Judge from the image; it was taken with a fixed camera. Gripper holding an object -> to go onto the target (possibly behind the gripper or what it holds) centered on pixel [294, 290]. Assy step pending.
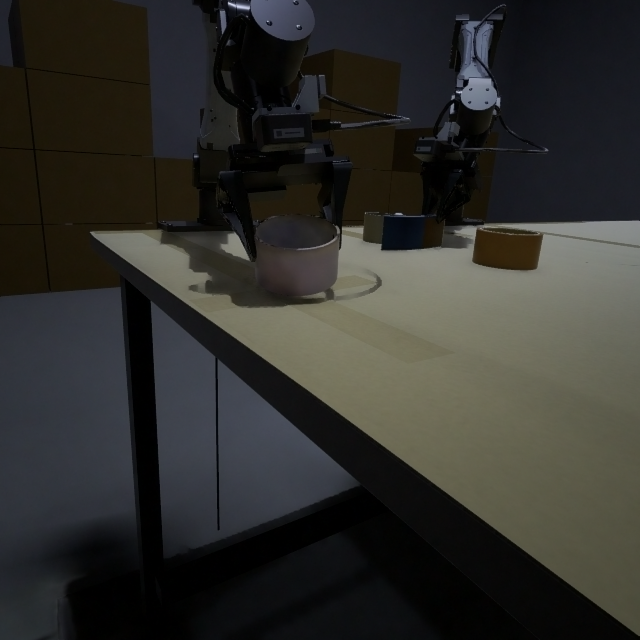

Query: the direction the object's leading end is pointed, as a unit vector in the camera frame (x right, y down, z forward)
[-0.03, 0.82, 0.57]
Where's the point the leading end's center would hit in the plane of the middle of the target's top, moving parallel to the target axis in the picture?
(295, 290)
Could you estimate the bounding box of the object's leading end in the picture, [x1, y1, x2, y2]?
[255, 255, 337, 296]
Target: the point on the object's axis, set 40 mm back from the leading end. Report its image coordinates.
(296, 238)
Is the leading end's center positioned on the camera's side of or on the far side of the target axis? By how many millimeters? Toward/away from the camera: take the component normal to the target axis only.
Hard to tell from this view: probably between 2.0 mm to the camera's side and 16.0 mm to the far side. A closer look or another angle would help.
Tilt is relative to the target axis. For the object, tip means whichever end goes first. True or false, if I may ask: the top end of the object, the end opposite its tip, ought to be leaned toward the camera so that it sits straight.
False
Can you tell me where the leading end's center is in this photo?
(296, 274)
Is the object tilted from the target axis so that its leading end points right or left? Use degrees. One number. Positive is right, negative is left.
1.9
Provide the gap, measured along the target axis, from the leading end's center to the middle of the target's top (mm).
16.2 mm
